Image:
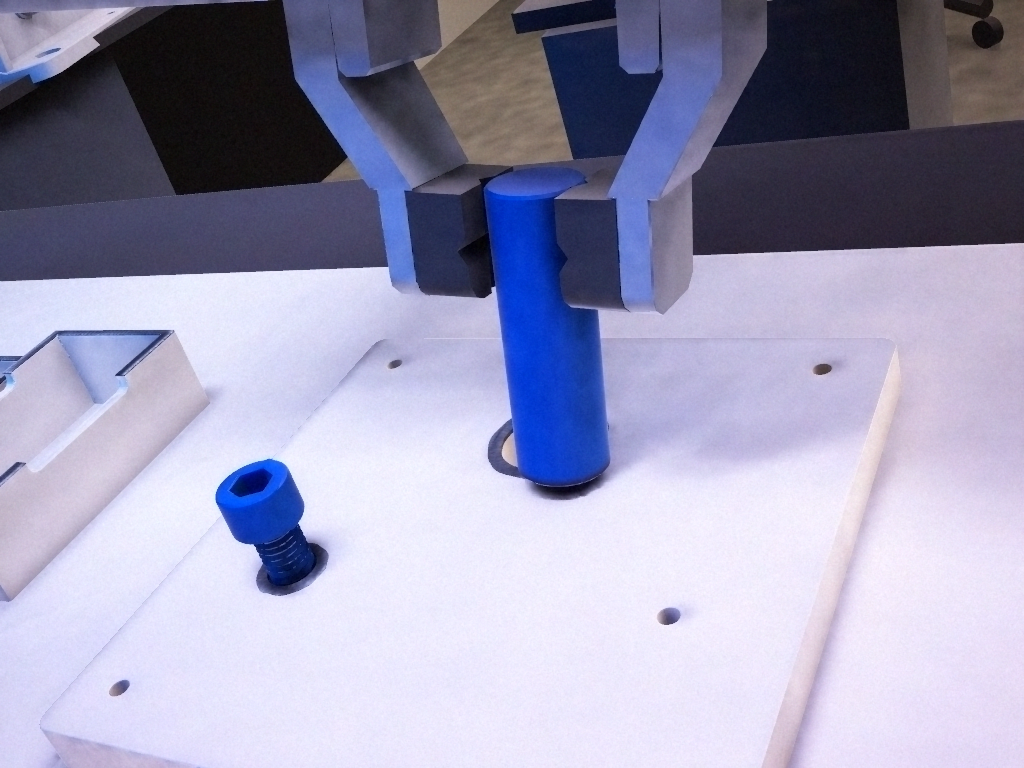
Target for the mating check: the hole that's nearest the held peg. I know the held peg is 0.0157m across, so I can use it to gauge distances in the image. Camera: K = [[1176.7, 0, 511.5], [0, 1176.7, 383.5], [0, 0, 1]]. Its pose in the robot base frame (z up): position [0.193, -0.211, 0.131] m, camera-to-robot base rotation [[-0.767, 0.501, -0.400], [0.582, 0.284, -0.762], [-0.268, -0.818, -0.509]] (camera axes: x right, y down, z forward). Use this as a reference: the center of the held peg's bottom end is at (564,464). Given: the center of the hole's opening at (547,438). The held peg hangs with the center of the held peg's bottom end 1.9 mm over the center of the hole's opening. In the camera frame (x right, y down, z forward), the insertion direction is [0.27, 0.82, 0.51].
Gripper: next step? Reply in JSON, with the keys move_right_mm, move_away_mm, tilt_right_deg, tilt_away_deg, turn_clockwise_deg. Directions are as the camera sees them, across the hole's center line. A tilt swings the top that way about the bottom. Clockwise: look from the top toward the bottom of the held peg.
{"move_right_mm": -1.5, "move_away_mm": 11.7, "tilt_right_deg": -10, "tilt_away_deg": -5, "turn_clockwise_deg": 0}

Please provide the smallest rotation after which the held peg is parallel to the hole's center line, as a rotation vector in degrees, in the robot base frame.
[1, 11, 0]

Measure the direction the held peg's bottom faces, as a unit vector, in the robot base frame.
[0.19, -0.01, -0.98]

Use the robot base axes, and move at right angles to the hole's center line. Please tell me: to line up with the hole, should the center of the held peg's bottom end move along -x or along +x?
-x
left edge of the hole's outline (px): (500,453)
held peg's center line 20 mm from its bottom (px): (553,356)
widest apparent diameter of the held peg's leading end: 93 px
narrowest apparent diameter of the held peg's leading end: 46 px
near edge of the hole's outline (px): (555,465)
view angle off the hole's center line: 56 degrees
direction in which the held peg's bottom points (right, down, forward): [0.11, 0.90, 0.43]
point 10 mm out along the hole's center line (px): (532,392)
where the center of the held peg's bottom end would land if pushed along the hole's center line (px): (566,472)
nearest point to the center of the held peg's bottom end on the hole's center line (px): (544,430)
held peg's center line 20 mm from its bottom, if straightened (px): (533,366)
